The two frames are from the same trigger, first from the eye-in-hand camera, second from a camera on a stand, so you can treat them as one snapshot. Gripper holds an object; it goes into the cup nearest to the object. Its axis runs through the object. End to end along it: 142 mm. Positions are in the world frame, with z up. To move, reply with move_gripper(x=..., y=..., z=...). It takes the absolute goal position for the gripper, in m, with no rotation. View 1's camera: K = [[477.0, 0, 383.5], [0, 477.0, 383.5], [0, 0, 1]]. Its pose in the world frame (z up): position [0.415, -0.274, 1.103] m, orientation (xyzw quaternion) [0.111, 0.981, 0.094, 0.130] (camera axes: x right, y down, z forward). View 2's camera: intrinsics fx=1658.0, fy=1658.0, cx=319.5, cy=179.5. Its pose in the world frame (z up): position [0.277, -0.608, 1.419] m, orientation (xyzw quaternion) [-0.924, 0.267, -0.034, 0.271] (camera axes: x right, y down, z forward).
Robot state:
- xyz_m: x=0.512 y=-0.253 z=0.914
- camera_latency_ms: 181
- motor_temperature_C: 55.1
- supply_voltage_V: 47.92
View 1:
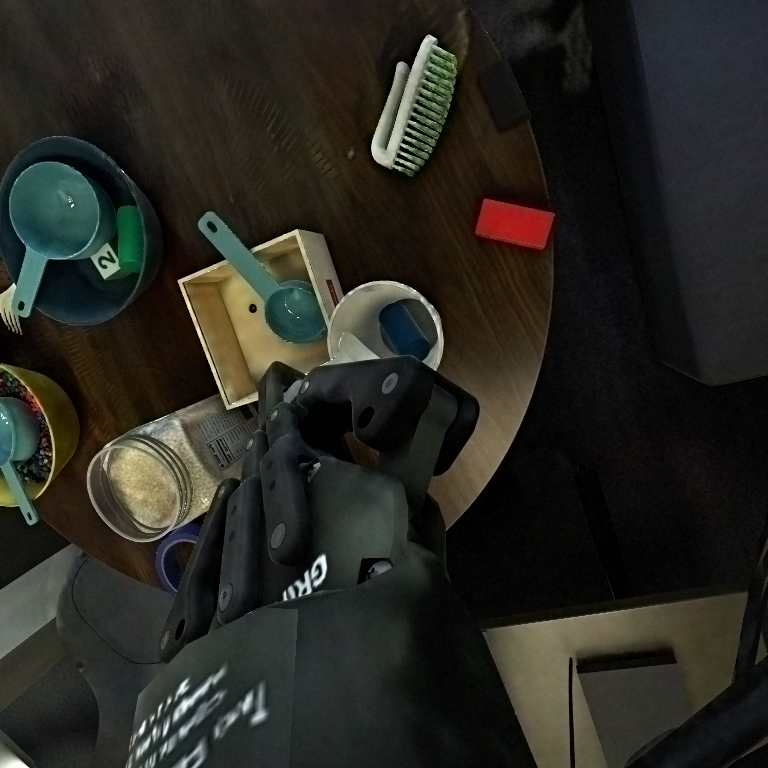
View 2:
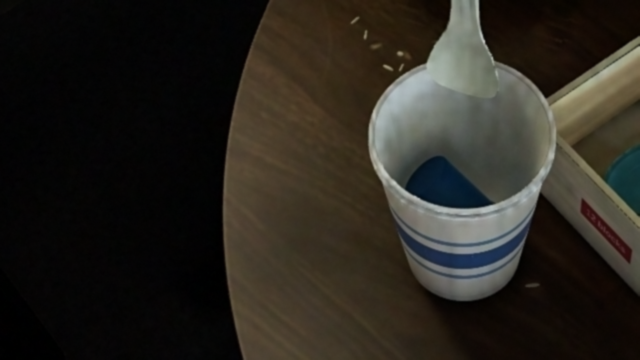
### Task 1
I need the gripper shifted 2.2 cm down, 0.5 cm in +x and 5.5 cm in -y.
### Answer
move_gripper(x=0.517, y=-0.308, z=0.892)
